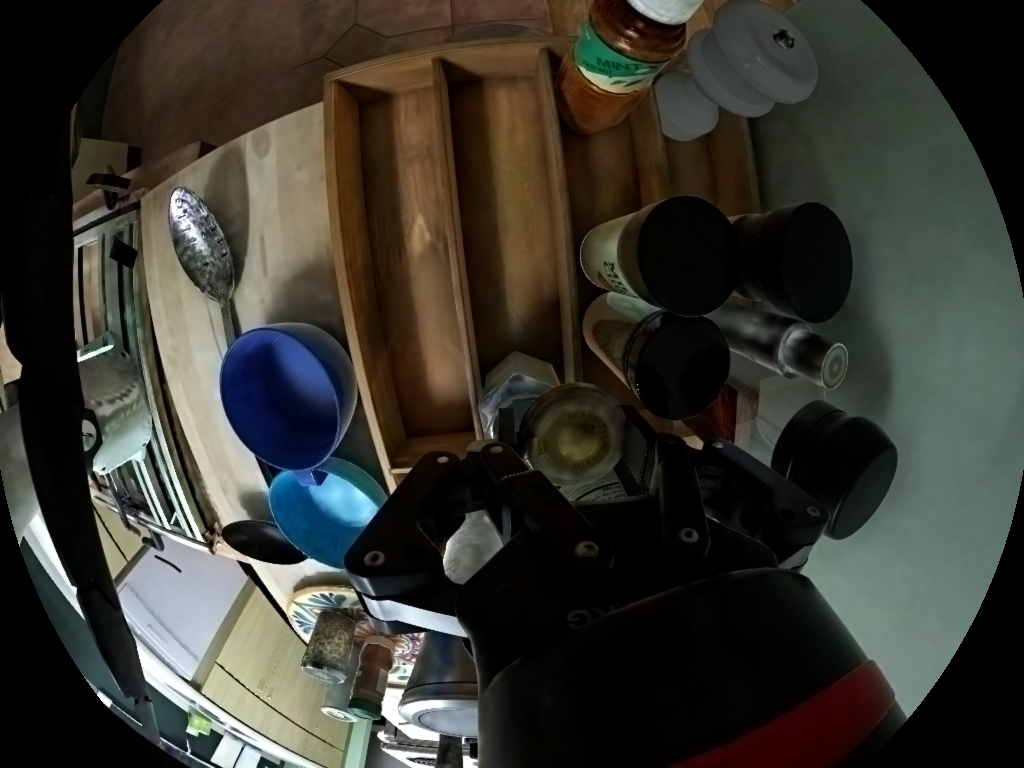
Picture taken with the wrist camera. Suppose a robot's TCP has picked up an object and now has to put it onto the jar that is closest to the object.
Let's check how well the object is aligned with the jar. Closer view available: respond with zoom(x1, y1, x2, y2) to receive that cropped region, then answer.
zoom(400, 250, 700, 550)
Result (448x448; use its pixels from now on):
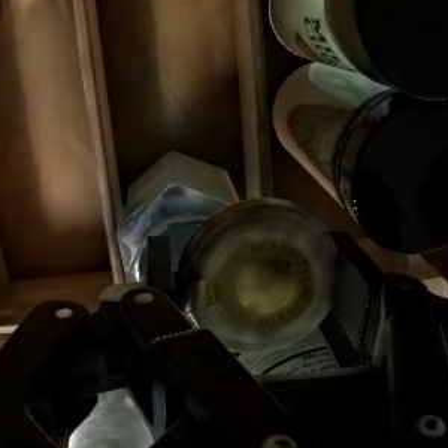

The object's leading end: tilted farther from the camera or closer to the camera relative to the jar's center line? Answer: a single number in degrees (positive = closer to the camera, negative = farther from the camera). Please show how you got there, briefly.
Leading end at [258, 276]
10 mm back along its center line: [265, 290]
If it were straight, that would be at [265, 291]
The difference has a component of 1.7 px closer to the camera
At about 2.94 px/mm, that's 1.7 / 2.94 = 0.6 mm
Its tail end leans asin(0.6 / 10) = 3° that way, so its leading end points farther from the camera
So: -3

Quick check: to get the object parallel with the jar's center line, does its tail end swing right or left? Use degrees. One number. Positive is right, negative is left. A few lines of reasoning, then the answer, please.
Leading end at [258, 276]
10 mm back along its center line: [265, 290]
If it were straight, that would be at [265, 291]
The difference has a component of 0.6 px right
At about 3.45 px/mm, that's 0.6 / 3.45 = 0.2 mm
Its tail end leans asin(0.2 / 10) = 1° that way, so its leading end points left
So: -1

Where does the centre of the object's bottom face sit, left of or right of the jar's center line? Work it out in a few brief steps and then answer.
Leading end at [258, 276], jar at [191, 278]
Gap along the axis ≈ 20.2 mm
Pushed straight on, it lands at [247, 248]
Its miss has a component of 61.8 px right
Scale that way ≈ 2.93 px/mm
Offset = 61.8 / 2.93 = 21.1 mm
So: Right

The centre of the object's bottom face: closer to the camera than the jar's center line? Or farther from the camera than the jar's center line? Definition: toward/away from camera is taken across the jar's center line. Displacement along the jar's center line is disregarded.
Closer

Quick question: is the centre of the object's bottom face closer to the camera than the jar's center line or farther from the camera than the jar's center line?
Closer

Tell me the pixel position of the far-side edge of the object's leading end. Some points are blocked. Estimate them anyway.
[274, 342]

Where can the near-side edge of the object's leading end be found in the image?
[239, 200]

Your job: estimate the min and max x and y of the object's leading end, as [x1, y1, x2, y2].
[177, 197, 336, 345]

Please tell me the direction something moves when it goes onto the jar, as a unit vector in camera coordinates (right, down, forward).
[-0.04, -0.33, 0.94]

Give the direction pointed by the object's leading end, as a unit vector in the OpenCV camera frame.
[-0.04, -0.27, 0.96]

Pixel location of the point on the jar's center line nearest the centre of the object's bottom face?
[196, 309]
